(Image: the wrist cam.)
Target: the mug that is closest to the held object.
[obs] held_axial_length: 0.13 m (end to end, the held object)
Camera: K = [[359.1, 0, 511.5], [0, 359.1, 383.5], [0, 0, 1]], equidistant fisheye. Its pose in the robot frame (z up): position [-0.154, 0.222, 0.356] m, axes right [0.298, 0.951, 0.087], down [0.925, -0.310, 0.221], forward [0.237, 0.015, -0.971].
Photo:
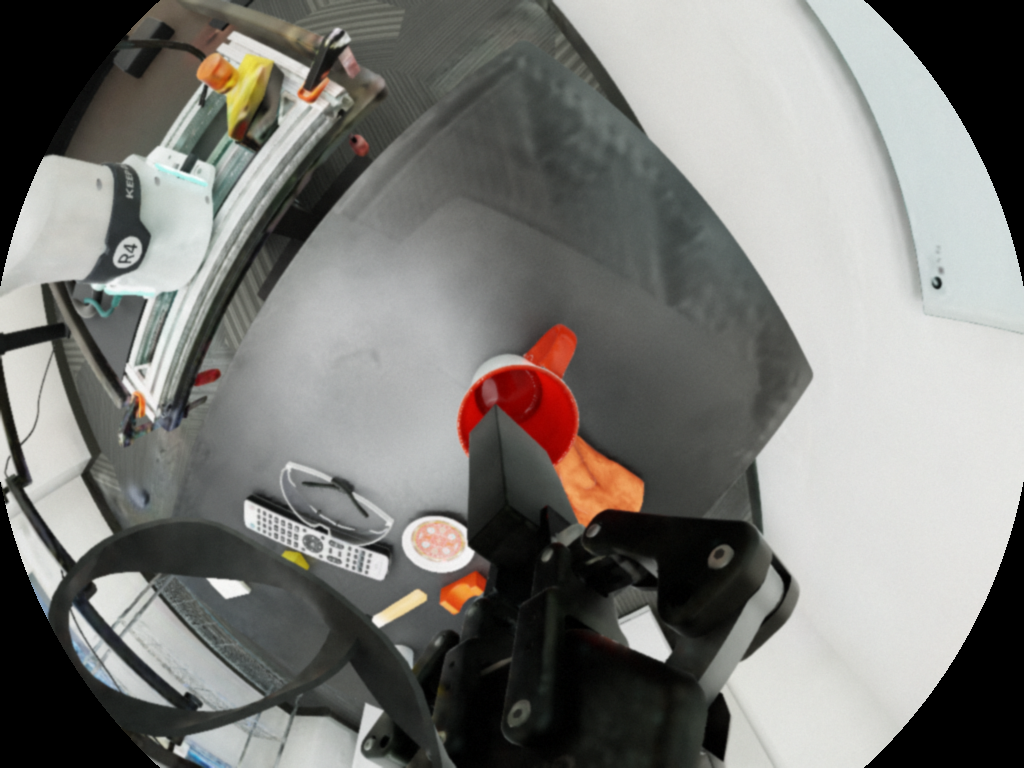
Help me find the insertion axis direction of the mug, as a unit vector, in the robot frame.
[0.00, 0.00, -1.00]

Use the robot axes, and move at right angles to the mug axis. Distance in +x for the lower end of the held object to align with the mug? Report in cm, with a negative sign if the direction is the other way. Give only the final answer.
-0.78

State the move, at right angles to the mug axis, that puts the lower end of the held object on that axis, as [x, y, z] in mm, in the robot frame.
[-7.8, 10.8, 0.0]

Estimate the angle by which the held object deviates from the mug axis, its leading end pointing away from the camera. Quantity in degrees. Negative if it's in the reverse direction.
0

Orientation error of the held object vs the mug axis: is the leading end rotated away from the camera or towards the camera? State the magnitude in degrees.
0°

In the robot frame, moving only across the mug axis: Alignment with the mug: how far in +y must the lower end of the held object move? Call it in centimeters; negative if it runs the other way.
1.08

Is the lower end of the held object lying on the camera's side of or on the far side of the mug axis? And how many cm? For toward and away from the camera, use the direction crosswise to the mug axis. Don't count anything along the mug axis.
0.85 cm to the far side

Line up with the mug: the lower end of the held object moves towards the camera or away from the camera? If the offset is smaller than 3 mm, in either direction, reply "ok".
towards
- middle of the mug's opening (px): (518, 426)
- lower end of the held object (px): (508, 441)
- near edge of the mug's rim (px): (505, 370)
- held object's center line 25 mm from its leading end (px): (511, 455)
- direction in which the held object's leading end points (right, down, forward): [-0.09, -0.22, 0.97]
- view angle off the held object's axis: 23°
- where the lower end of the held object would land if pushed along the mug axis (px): (508, 439)
